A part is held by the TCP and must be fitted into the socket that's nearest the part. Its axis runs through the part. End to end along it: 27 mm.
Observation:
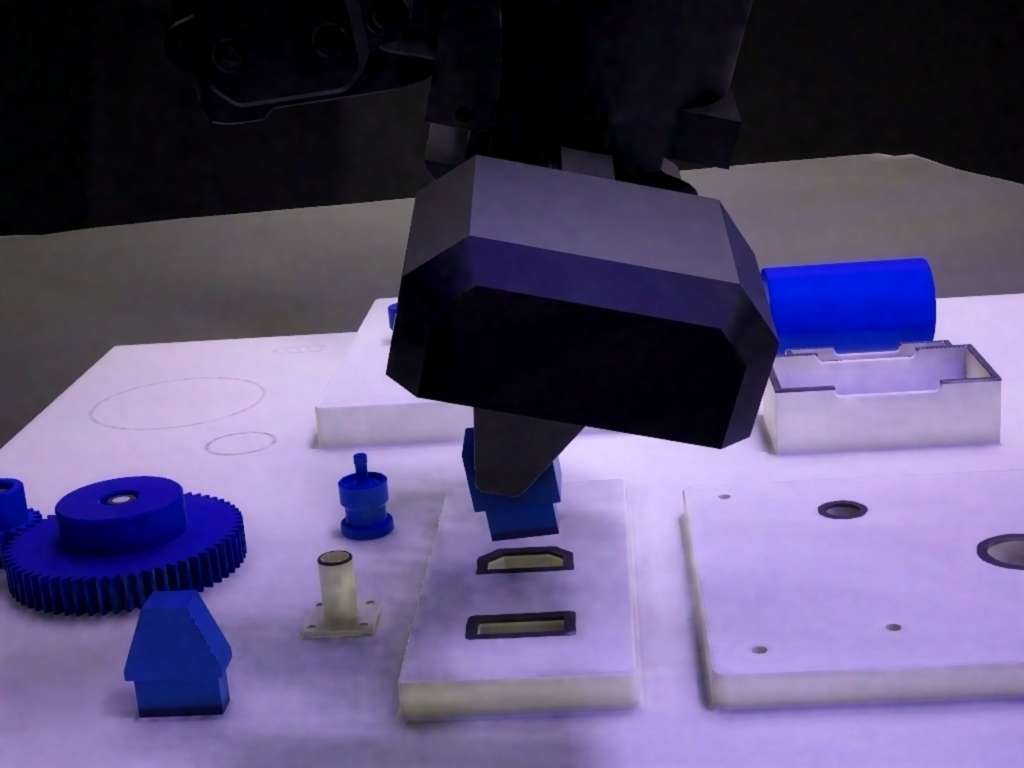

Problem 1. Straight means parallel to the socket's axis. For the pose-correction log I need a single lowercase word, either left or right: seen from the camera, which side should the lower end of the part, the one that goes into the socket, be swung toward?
left
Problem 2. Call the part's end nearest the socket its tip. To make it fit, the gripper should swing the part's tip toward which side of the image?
Left
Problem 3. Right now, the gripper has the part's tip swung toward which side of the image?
Right
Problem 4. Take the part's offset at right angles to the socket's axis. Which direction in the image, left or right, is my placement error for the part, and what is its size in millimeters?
Right, 0.7 mm
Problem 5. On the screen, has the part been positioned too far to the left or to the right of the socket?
It has been positioned too far to the right.
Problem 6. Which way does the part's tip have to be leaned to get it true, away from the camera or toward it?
Toward
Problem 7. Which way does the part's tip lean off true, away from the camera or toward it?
Away
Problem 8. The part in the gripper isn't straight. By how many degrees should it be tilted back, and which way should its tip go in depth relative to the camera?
13°, tip toward the camera
